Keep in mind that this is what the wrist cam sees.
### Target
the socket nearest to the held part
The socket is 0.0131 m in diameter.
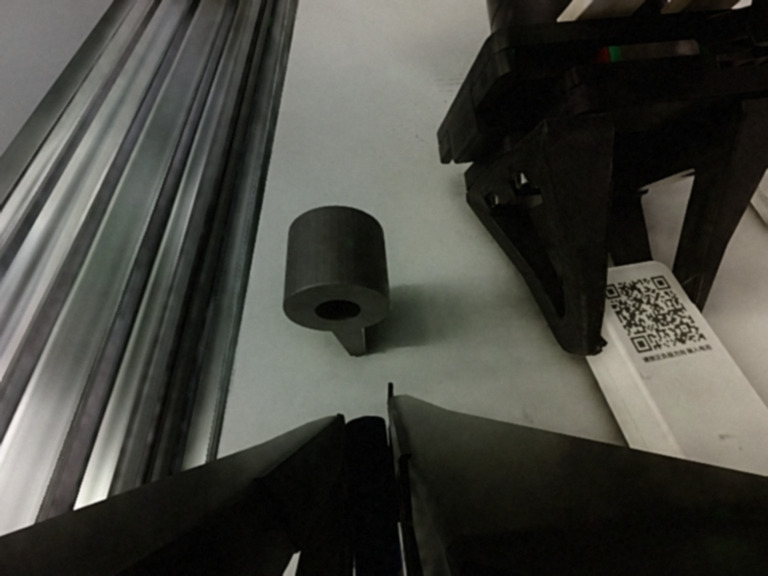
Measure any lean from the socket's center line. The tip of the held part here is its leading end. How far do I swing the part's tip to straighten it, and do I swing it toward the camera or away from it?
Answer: 6°, toward the camera
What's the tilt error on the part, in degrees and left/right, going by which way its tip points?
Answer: 2° left
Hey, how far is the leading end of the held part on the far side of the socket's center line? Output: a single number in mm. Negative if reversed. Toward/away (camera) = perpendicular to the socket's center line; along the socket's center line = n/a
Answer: 4.1
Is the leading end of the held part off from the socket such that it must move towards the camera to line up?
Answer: Yes
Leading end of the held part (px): [364, 417]
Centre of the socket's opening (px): [338, 310]
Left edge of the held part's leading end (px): [345, 419]
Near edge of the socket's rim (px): [337, 300]
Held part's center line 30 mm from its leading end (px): [379, 563]
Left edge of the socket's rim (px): [314, 311]
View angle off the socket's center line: 64°
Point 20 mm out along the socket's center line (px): [339, 379]
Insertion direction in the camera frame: [-0.08, -0.86, 0.50]
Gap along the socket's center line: 29.0 mm
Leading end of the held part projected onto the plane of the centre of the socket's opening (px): [359, 316]
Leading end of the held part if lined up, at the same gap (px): [339, 416]
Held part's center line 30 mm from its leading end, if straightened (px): [372, 562]
